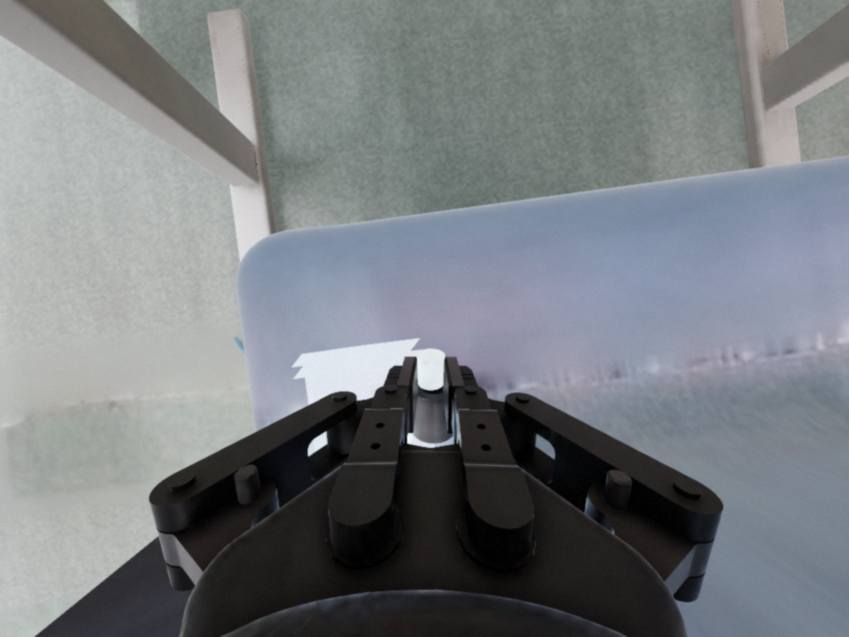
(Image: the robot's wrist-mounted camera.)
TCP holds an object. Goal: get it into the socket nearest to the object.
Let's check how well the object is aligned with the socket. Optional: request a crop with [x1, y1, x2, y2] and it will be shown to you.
[380, 340, 490, 450]
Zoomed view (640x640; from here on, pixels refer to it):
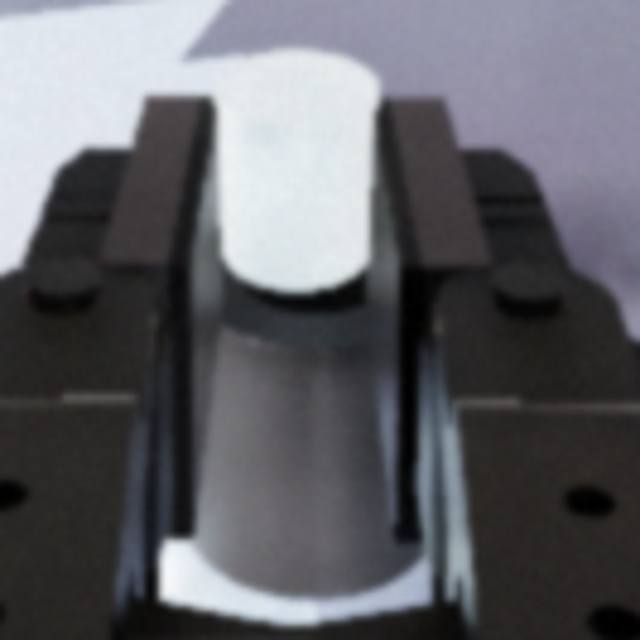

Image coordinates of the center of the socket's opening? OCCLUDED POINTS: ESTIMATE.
(313, 270)

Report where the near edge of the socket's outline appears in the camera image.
(313, 314)

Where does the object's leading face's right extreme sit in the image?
(371, 255)

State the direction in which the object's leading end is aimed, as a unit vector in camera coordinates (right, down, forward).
[0.00, 0.94, 0.33]

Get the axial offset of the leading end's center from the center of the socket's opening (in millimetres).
7 mm

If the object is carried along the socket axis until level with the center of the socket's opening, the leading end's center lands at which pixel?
(295, 316)

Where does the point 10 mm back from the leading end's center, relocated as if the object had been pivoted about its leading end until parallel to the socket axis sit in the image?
(297, 157)

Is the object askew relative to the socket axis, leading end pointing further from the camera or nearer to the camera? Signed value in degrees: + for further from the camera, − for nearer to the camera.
1

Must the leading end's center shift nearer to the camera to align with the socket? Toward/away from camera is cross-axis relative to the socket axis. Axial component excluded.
no

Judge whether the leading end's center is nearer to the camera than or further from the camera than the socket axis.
nearer
